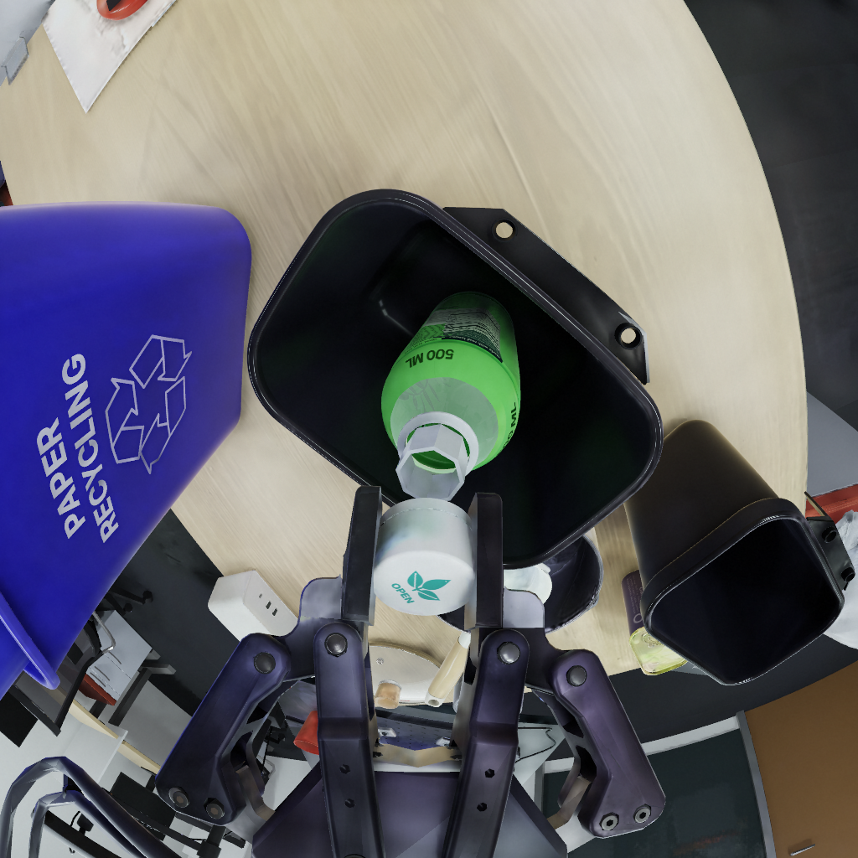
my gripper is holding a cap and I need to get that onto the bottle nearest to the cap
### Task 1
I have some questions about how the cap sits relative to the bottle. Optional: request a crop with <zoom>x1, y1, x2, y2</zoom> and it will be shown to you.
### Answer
<zoom>320, 410, 540, 630</zoom>
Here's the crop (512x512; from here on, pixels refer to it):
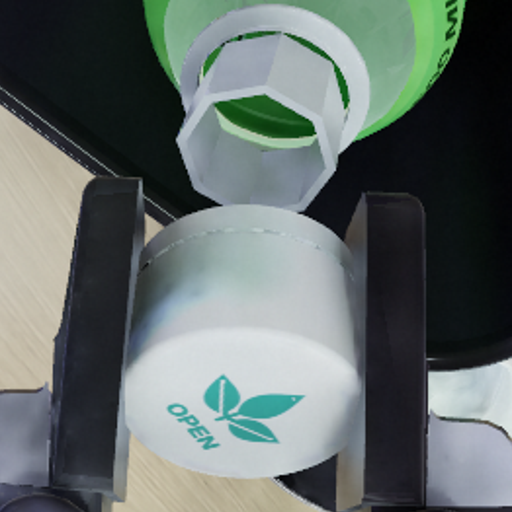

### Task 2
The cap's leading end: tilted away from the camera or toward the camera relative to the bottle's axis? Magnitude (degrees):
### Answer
Toward, 3.6°

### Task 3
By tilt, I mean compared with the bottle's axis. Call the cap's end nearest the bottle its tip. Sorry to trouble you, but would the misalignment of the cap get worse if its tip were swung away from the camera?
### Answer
No

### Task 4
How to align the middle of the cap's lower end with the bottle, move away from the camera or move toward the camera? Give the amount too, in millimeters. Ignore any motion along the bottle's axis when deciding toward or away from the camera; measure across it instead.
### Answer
Toward, 2.2 mm

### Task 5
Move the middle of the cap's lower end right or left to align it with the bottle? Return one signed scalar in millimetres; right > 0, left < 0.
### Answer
-3.6

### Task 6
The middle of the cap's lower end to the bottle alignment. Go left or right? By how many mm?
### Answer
Left, 3.6 mm

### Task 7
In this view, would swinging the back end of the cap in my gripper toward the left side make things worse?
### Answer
No

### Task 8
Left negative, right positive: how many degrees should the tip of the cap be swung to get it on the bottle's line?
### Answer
9.3°

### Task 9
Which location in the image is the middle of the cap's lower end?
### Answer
[246, 286]

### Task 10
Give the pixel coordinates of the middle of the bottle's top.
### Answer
[255, 154]

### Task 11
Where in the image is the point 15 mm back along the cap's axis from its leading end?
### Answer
[243, 375]

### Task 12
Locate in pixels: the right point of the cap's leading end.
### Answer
[356, 302]

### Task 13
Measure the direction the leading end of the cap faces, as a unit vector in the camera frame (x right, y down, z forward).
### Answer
[0.01, -0.54, 0.84]

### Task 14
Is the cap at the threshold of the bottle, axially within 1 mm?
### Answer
No

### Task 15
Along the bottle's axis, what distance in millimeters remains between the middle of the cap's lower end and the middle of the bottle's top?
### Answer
27.2 mm

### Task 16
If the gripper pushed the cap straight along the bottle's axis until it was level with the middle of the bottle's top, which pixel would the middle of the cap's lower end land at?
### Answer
[275, 171]

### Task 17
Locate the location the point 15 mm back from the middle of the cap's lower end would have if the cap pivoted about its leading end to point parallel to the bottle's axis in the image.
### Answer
[225, 366]
